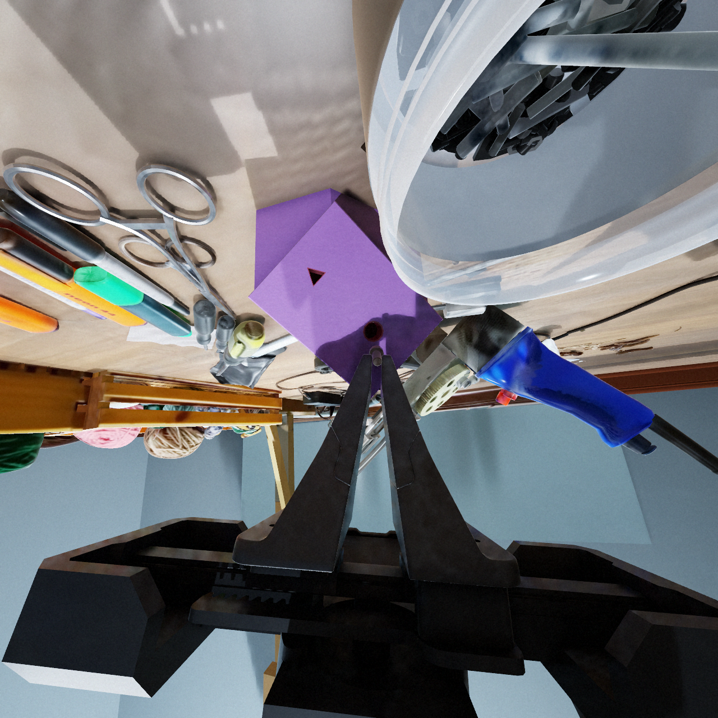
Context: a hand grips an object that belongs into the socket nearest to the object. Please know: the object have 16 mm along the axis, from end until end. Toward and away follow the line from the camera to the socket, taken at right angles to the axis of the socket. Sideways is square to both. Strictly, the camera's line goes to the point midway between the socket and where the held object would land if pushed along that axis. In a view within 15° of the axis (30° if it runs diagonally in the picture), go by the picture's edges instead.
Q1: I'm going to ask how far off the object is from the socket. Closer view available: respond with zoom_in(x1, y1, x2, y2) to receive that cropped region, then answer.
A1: zoom_in(320, 290, 420, 390)
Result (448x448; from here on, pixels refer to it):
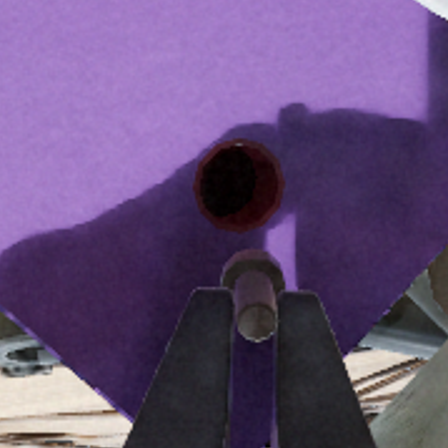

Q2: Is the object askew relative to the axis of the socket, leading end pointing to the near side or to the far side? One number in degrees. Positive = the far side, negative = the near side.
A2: 9

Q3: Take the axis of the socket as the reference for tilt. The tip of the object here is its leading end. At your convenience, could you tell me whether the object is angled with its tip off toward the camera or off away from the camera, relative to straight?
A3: Away

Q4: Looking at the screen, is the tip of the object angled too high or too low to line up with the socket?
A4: Too high

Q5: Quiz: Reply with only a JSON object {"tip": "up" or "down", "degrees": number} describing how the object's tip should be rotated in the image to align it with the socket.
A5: {"tip": "down", "degrees": 11}

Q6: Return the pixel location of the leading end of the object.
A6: [252, 277]

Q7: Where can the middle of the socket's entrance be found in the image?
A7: [239, 185]

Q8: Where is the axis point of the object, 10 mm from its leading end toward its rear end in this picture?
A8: [255, 303]

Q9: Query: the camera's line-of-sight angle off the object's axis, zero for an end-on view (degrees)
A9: 15°

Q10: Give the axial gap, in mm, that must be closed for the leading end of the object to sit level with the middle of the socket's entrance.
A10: Unclear when looking along the axis: roughly 3 to 17 mm. A look from the side would help.

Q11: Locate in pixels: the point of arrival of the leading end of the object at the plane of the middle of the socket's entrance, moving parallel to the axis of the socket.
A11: [228, 263]
